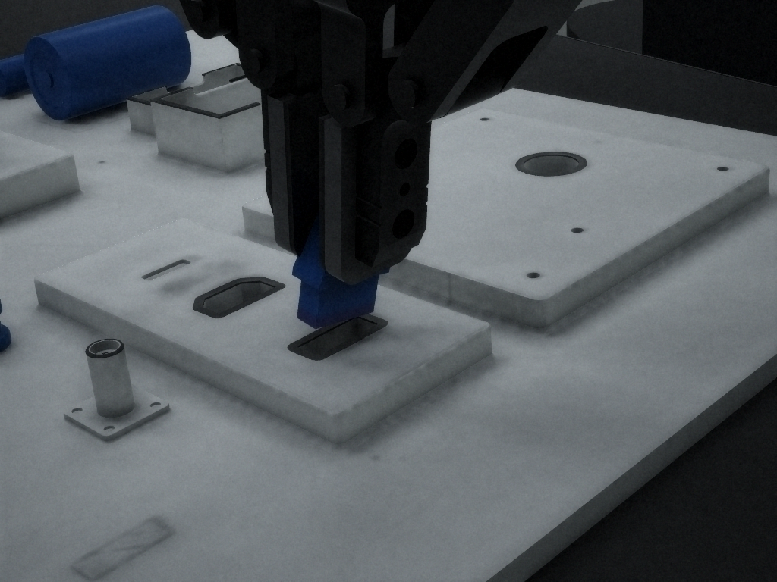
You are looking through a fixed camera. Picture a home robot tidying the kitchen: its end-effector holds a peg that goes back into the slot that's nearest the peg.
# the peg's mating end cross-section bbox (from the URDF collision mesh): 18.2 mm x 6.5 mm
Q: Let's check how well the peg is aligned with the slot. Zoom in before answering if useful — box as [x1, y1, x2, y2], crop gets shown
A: [260, 260, 420, 420]
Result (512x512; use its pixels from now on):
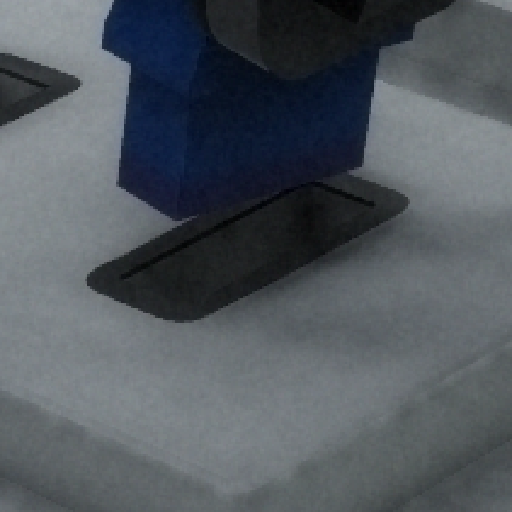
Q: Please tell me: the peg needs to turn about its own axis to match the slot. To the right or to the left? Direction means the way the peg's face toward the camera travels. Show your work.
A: Across its leading end, its midline runs from (210, 157) to (272, 193)
Matched to the slot, that would run from (210, 158) to (273, 193)
So it's rolled about 2° to the left
Answer: Right
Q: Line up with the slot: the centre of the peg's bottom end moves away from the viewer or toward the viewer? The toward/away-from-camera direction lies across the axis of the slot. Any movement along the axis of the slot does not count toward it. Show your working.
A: Leading end at (241, 175), slot at (249, 240)
Gap along the axis ≈ 6.5 mm
Pushed straight in, it lands at (249, 256)
Its miss has a component of 16.3 px toward the viewer
Scale that way ≈ 6.4 px/mm
Offset = 16.3 / 6.4 = 2.5 mm
Answer: Away
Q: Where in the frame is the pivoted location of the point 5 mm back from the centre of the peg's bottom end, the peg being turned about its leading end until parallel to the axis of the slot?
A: (234, 111)
